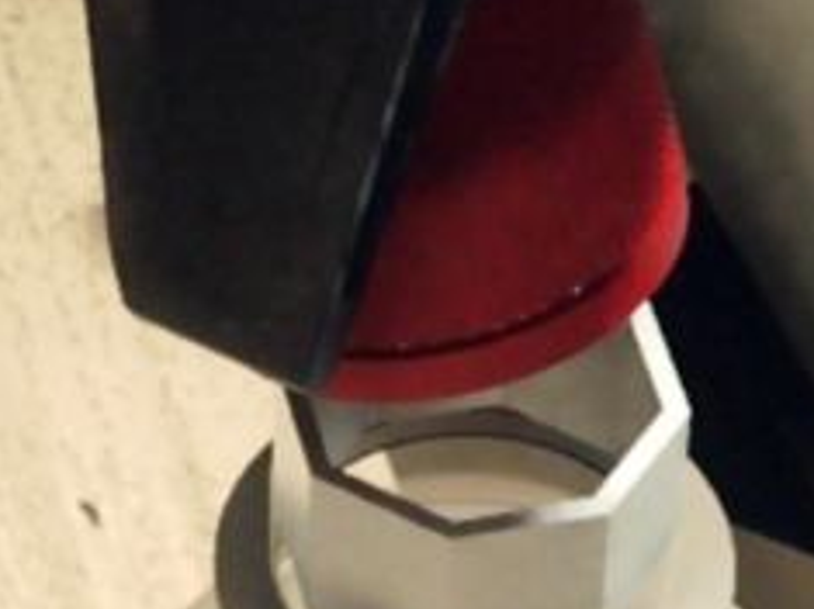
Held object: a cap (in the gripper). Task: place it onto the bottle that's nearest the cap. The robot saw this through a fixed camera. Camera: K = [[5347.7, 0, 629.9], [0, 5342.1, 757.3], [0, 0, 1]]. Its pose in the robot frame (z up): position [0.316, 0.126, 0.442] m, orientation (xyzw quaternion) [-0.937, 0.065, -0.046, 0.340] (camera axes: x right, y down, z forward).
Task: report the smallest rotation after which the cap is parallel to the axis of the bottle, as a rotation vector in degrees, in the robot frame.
[8, 11, 0]

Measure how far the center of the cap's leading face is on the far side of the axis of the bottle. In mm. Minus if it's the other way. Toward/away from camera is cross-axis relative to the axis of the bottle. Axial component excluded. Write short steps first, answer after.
Bottom at [439, 240], bottle at [479, 385]
Gap along the axis ≈ 7.3 mm
Pushed straight on, it lands at [437, 324]
Its miss has a component of 60.1 px away from the camera
Scale that way ≈ 11.62 px/mm
Offset = 60.1 / 11.62 = 5.2 mm
Answer: 5.2

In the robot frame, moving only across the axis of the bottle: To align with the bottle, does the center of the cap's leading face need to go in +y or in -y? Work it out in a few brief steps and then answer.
Move right ≈ 2.7 mm, along [0.99, -0.15, 0.00]
Move away from the camera ≈ -5.2 mm, along [0.15, 0.99, 0.00]
y: 2.7 × -0.15 + -5.2 × 0.99 = -5.6 mm
Answer: -y

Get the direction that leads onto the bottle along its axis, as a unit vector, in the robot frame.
[0.00, 0.00, -1.00]

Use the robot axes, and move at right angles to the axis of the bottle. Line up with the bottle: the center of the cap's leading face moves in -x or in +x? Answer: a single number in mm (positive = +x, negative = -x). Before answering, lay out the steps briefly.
Move right ≈ 2.7 mm, along [0.99, -0.15, 0.00]
Move away from the camera ≈ -5.2 mm, along [0.15, 0.99, 0.00]
x: 2.7 × 0.99 + -5.2 × 0.15 = 1.9 mm
Answer: 1.9

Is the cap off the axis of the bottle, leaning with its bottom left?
No

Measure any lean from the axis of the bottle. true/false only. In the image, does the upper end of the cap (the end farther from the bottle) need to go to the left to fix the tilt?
false

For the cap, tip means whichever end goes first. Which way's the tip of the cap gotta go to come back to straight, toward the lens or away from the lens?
Away

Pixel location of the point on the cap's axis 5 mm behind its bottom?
[424, 175]

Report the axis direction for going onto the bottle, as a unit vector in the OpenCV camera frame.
[-0.04, 0.64, 0.77]

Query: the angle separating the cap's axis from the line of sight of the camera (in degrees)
53 degrees

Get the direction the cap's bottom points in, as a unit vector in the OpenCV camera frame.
[0.16, 0.72, 0.68]
